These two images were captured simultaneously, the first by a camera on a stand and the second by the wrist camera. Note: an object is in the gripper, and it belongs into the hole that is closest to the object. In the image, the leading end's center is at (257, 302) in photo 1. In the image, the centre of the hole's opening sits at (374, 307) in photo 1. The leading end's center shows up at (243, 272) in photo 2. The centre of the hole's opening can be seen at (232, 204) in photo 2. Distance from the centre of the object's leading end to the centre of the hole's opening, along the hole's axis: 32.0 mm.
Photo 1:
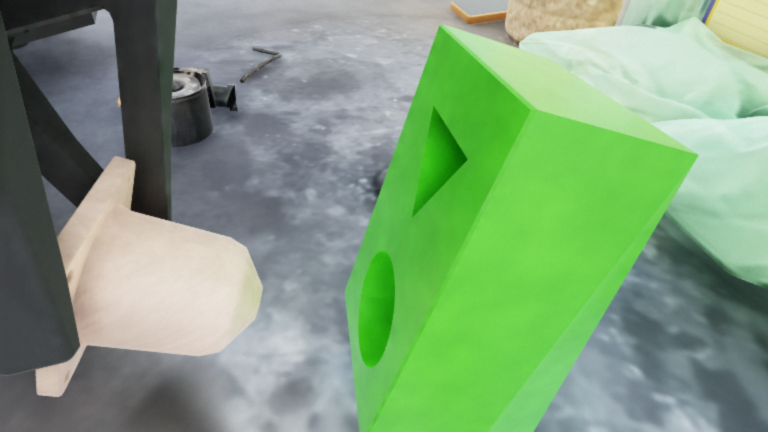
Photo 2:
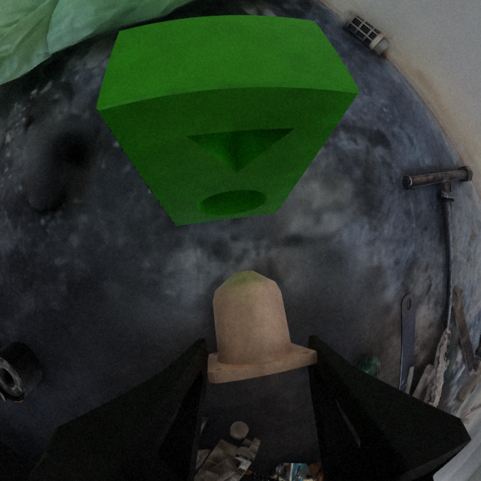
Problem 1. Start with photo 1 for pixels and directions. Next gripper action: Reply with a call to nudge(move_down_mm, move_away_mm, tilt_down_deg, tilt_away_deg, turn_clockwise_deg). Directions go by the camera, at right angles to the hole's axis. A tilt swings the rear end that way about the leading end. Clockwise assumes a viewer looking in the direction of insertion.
nudge(-2.2, -1.7, 4, 3, 0)
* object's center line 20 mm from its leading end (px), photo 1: (178, 288)
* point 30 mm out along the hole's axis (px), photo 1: (267, 295)
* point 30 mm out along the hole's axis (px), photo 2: (242, 268)
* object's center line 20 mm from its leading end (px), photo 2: (249, 316)
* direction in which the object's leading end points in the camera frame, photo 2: [-0.14, -0.95, 0.27]
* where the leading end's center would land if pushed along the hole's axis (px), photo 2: (233, 205)
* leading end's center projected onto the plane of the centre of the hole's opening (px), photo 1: (372, 315)
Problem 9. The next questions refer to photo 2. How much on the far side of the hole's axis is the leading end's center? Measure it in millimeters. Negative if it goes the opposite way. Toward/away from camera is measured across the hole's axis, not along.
2.8
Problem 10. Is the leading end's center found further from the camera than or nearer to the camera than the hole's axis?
further
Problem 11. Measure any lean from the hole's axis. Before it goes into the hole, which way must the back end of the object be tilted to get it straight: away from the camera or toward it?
The back end must be tilted 6° away from the camera.
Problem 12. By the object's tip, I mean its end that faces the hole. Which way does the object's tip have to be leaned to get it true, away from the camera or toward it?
Toward
